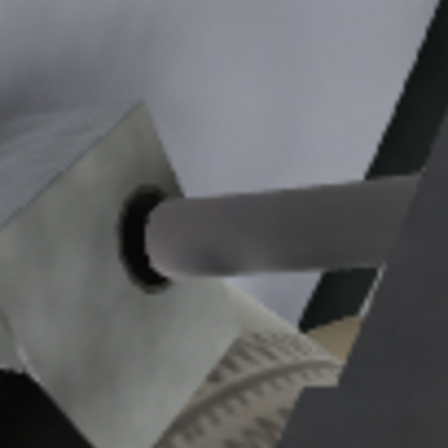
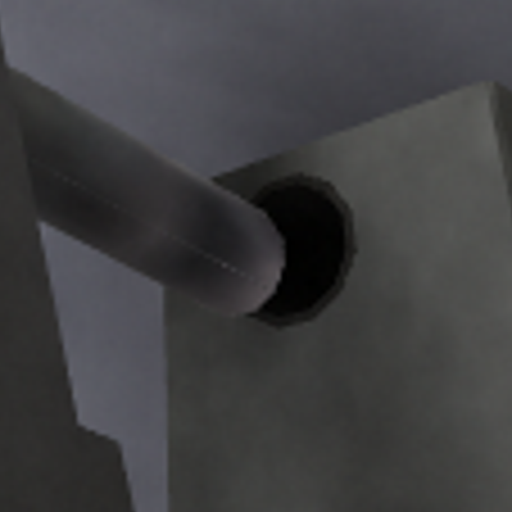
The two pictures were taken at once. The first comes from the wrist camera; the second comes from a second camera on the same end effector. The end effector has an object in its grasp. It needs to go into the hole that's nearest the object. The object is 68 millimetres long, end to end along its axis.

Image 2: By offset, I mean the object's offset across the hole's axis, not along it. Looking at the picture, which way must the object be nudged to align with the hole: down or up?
Up
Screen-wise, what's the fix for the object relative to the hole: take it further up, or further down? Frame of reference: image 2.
Take it further up on the screen.
